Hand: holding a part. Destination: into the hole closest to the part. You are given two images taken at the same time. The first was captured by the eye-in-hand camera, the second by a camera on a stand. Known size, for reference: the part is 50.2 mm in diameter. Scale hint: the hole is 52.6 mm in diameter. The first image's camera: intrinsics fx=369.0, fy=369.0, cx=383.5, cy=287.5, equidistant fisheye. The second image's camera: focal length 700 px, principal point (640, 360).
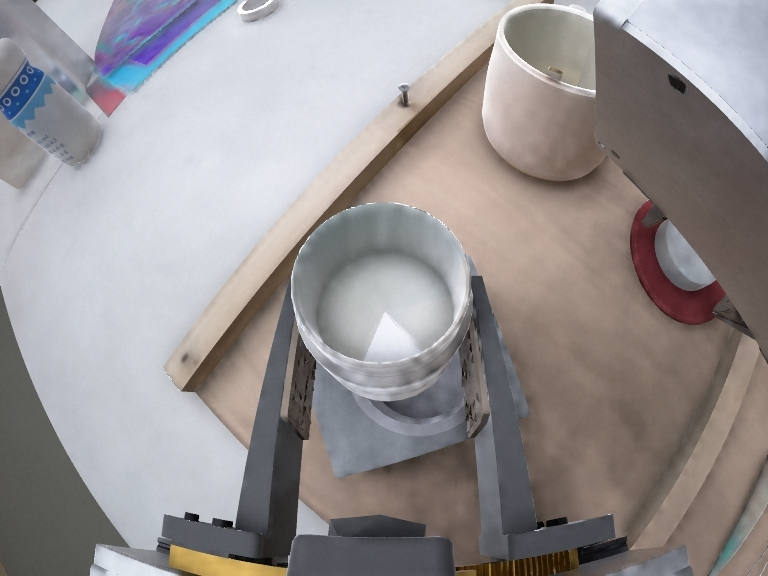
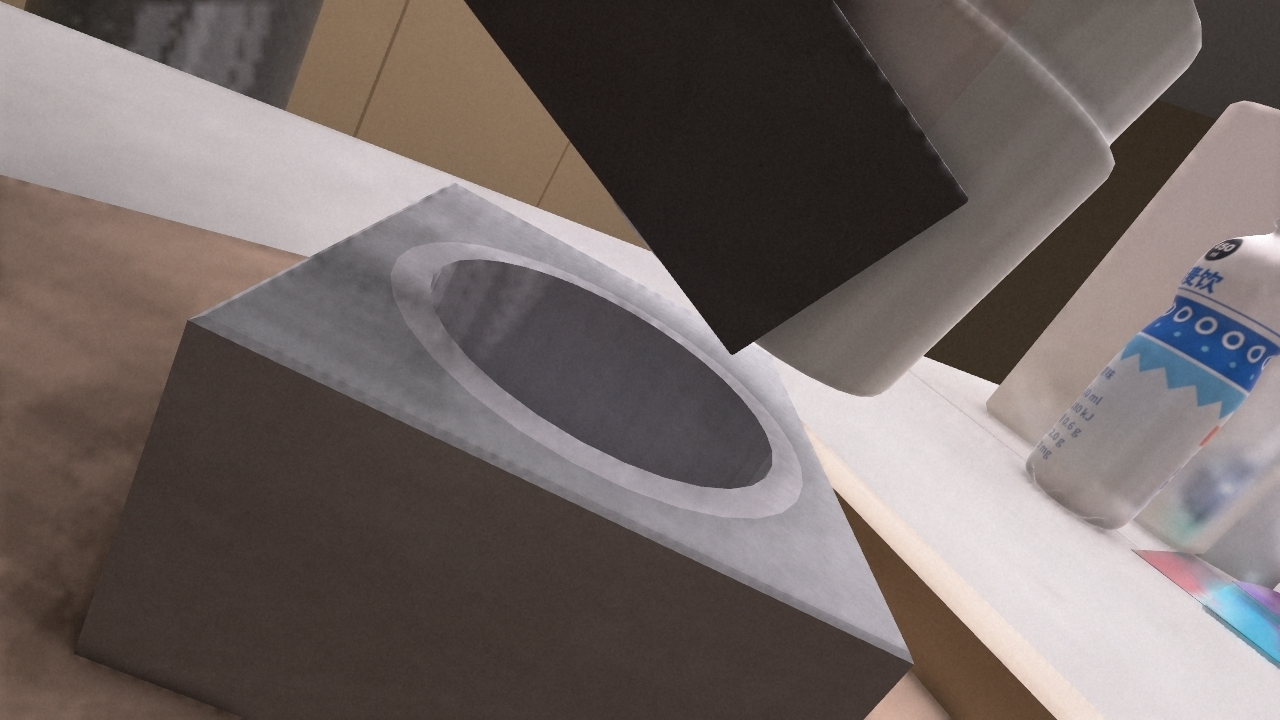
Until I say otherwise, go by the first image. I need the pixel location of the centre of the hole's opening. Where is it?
(418, 361)

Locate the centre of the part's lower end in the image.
(388, 334)

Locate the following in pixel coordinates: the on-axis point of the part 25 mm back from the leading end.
(384, 311)

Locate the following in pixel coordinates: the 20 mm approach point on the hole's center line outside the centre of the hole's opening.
(416, 357)

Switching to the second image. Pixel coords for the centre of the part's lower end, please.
(746, 274)

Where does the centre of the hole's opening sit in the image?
(611, 360)

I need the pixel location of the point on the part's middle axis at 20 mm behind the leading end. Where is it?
(842, 159)

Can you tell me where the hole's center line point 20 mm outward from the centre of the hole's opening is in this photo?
(684, 236)

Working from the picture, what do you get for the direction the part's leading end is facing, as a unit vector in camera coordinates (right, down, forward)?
[-0.57, 0.71, 0.41]

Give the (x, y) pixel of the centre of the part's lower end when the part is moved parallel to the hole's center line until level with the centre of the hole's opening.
(680, 377)

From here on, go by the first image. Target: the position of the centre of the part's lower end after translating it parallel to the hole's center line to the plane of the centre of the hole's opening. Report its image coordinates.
(393, 340)

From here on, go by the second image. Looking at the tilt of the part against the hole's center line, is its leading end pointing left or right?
Left

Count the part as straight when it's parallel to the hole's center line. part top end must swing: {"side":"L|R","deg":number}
{"side":"L","deg":7}

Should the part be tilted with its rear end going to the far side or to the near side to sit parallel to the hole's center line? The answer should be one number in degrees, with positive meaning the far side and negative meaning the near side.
6

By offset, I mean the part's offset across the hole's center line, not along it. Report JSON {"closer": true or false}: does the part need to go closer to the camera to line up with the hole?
{"closer": true}

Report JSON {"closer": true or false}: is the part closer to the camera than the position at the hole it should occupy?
{"closer": false}
